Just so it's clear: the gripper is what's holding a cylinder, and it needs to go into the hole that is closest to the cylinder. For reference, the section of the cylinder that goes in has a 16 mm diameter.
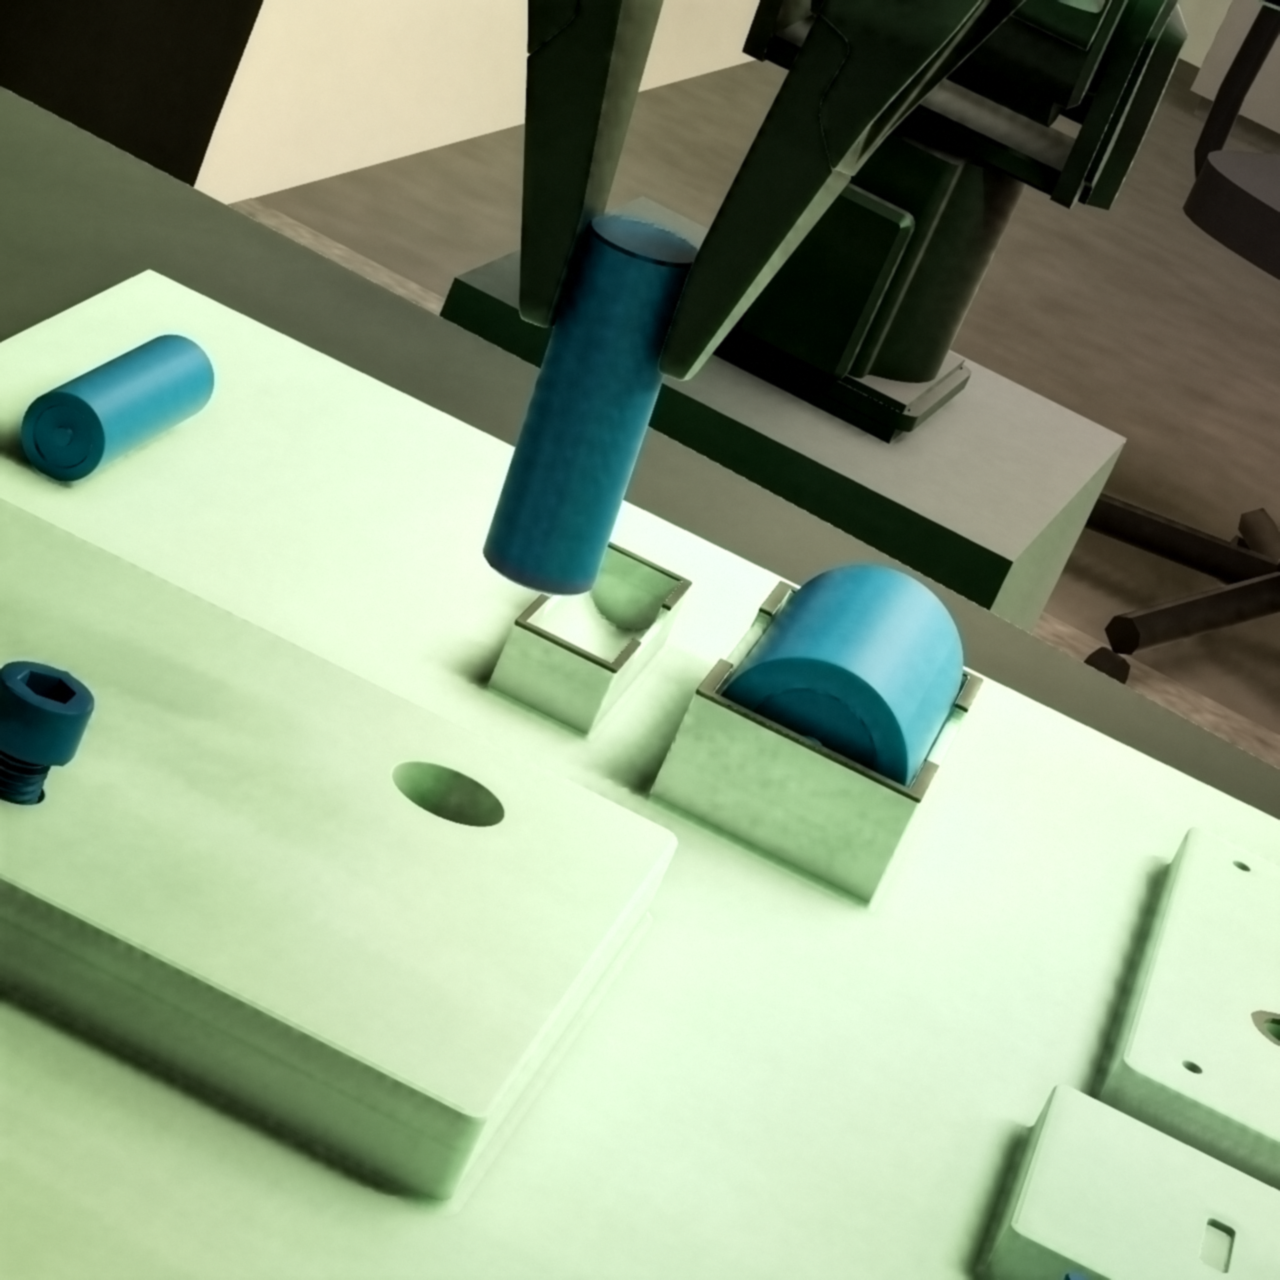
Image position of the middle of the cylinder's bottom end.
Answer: (537, 569)
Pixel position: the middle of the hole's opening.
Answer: (448, 793)
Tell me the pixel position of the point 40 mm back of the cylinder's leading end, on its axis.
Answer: (624, 304)
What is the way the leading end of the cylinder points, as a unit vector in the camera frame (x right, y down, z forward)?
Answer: [-0.30, 0.87, 0.39]
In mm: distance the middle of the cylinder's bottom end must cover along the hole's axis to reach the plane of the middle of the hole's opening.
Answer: 37 mm
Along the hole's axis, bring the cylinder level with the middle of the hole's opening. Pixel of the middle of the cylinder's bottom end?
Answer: (440, 795)
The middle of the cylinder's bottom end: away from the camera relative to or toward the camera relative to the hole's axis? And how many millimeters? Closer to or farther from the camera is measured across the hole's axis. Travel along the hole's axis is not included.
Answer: Toward, 2 mm
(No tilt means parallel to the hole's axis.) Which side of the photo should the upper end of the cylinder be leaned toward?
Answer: The right.
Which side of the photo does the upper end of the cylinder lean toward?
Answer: The left.
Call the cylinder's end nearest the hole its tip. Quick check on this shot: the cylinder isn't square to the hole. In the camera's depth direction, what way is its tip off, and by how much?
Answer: Away from the camera, 2°
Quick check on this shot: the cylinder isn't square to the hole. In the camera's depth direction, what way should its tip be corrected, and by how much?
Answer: Toward the camera, 2°
